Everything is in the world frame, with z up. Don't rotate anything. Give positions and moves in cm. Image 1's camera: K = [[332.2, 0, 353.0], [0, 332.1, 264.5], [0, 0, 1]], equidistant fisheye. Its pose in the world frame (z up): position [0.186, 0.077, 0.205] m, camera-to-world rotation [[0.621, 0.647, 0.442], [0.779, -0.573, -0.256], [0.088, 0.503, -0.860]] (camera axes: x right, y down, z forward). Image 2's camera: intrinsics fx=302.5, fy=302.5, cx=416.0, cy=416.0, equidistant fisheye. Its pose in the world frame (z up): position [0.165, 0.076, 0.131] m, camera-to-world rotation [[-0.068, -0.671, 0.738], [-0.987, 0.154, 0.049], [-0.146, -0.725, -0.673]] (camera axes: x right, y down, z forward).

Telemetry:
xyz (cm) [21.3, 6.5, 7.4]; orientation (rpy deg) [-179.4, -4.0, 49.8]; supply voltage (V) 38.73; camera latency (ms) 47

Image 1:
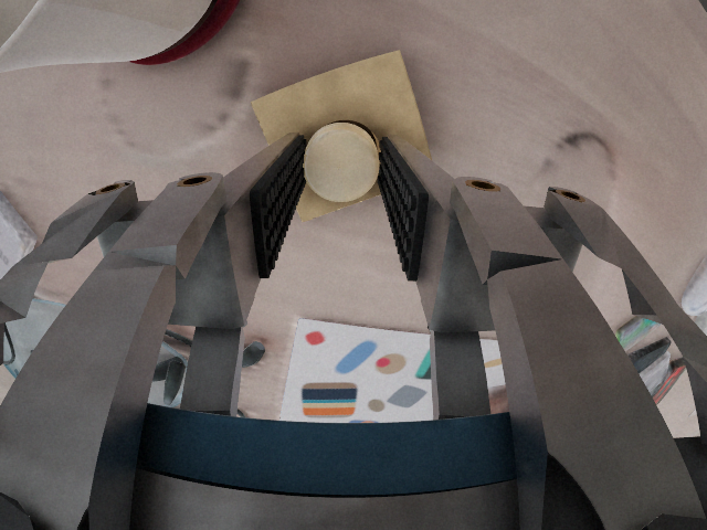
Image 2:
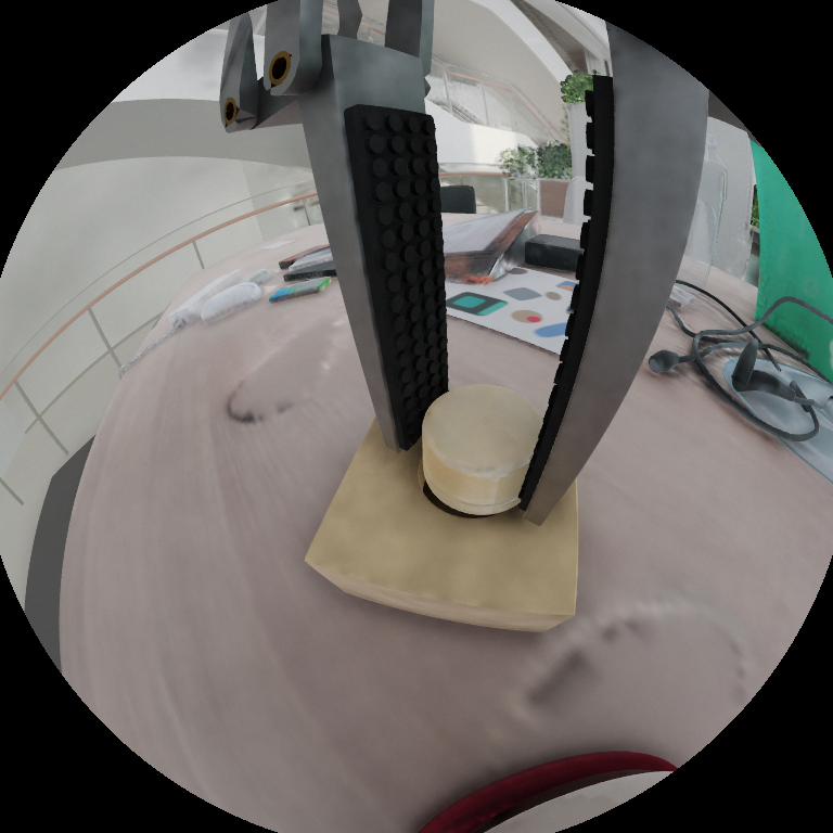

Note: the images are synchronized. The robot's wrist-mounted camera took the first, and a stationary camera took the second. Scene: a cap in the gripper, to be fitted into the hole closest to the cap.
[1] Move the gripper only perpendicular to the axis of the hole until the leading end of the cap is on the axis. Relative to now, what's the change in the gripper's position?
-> [0.1, 0.1, 0.0]

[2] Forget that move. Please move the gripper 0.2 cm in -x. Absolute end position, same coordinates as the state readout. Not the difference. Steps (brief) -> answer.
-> Now at [21.3, 6.5, 7.4]
Move by [-0.2, 0.0, 0.0]
x: 21.3 - 0.2 = 21.1
y: 6.5 + 0.0 = 6.5
z: 7.4 + 0.0 = 7.4
So: [21.1, 6.5, 7.4]
